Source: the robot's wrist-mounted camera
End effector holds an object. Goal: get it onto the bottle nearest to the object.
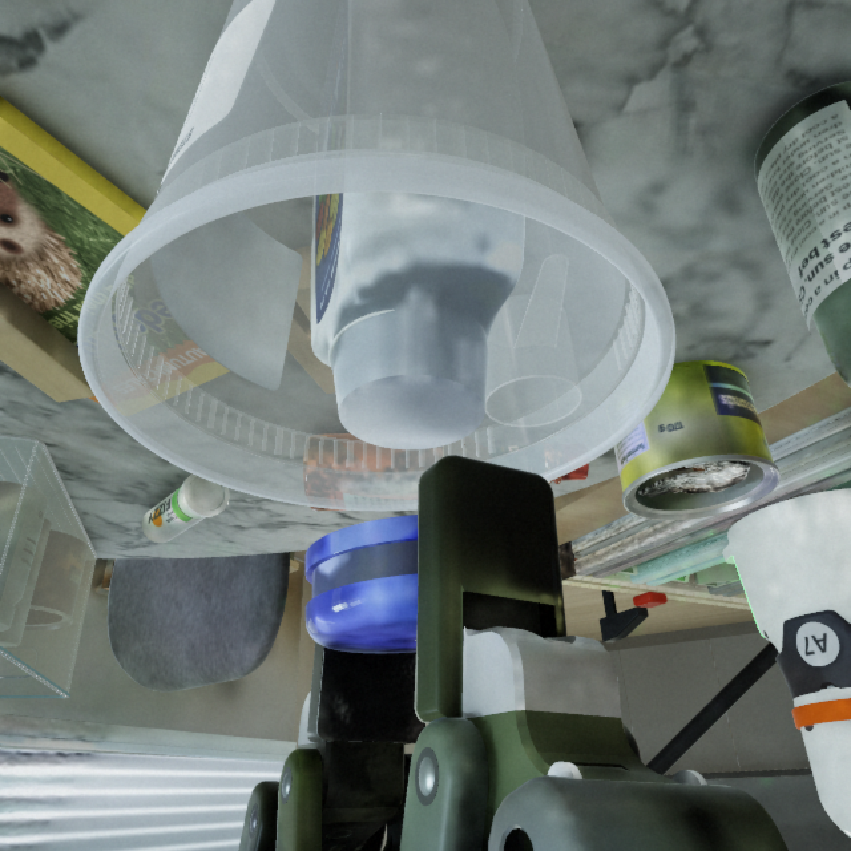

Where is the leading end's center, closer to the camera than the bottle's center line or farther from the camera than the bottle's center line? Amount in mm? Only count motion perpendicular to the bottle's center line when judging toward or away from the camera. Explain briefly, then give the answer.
Leading end at [417, 550], bottle at [412, 416]
Gap along the axis ≈ 30.0 mm
Pushed straight on, it lands at [413, 409]
Its miss has a component of 6.8 px closer to the camera
Scale that way ≈ 2.49 px/mm
Offset = 6.8 / 2.49 = 2.7 mm
So: 2.7 mm closer
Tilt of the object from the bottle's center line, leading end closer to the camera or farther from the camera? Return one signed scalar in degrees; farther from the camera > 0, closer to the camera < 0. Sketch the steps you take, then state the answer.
If it were straight, the object would be seen about 71° from end-on
It's seen about 74° from end-on
Its back end leans 74 - 71 = 3° farther from the camera, so its leading end points closer to the camera
So: -3
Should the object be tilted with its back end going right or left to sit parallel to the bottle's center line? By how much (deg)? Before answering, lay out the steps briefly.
Leading end at [417, 550]
10 mm back along its center line: [421, 606]
If it were straight, that would be at [418, 605]
The difference has a component of 2.8 px right
At about 5.73 px/mm, that's 2.8 / 5.73 = 0.5 mm
Its back end leans asin(0.5 / 10) = 3° that way, so its leading end points left
So: 3 deg left
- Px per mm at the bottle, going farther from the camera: 2.4
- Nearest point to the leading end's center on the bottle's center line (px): [415, 555]
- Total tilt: 4 deg
